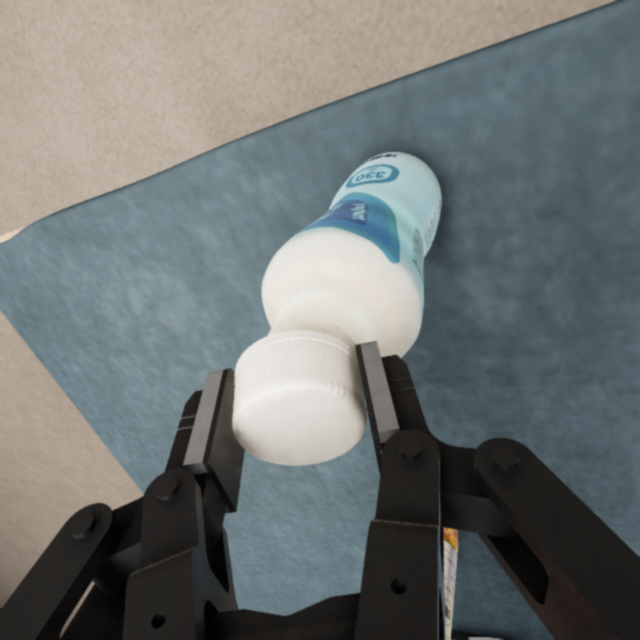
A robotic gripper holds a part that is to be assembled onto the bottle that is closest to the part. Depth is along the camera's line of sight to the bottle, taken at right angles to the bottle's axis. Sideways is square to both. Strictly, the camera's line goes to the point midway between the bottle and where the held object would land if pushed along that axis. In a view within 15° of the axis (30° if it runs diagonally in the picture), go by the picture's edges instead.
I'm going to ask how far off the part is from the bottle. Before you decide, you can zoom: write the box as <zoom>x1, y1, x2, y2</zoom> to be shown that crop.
<zoom>200, 260, 410, 470</zoom>
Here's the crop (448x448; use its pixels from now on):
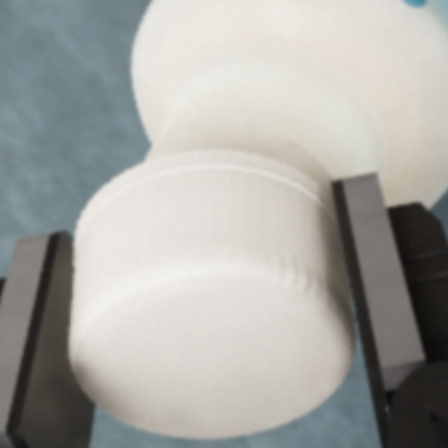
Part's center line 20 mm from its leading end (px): (214, 359)
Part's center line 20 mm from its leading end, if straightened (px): (159, 343)
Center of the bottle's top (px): (241, 209)
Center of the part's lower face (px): (210, 246)
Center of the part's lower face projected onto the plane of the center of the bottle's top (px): (231, 206)
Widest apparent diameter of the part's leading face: 268 px
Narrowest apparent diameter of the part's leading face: 180 px
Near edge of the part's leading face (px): (256, 152)
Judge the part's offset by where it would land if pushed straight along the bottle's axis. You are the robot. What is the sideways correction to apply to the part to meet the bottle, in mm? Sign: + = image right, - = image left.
+1.7 mm
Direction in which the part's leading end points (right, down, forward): [-0.07, -0.66, 0.75]
